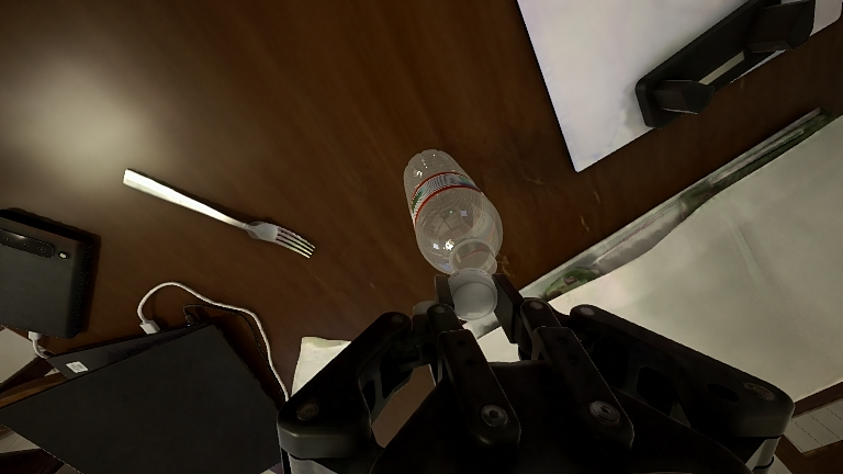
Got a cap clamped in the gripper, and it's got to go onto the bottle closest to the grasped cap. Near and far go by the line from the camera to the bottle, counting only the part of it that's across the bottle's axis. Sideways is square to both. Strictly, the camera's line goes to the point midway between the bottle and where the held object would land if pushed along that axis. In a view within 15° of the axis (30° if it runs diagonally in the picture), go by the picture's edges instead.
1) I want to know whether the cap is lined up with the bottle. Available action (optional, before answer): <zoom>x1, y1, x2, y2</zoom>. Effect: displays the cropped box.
<zoom>390, 200, 520, 330</zoom>
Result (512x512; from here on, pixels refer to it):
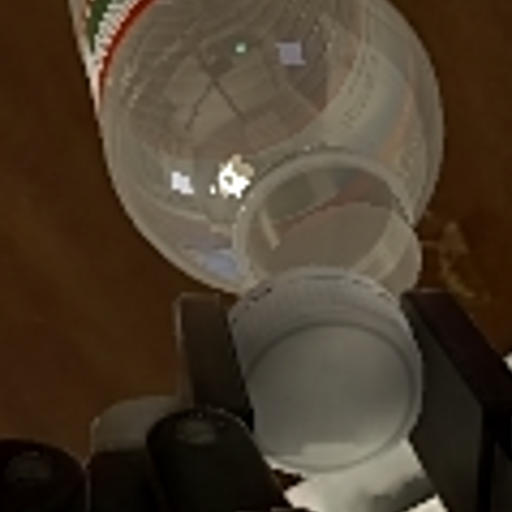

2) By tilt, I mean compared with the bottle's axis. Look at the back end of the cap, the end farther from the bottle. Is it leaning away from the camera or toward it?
Toward it

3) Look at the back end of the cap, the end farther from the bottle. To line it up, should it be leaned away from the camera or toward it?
Away

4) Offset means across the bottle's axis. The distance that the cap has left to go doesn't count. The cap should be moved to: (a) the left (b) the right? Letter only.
b

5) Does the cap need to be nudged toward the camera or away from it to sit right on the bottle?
Toward it
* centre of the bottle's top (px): (343, 272)
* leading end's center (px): (312, 352)
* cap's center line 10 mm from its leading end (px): (325, 390)
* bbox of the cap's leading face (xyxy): [214, 265, 410, 434]
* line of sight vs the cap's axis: 33°
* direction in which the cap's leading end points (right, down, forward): [-0.03, -0.36, 0.93]
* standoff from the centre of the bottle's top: 10.4 mm
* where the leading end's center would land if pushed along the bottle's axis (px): (294, 310)
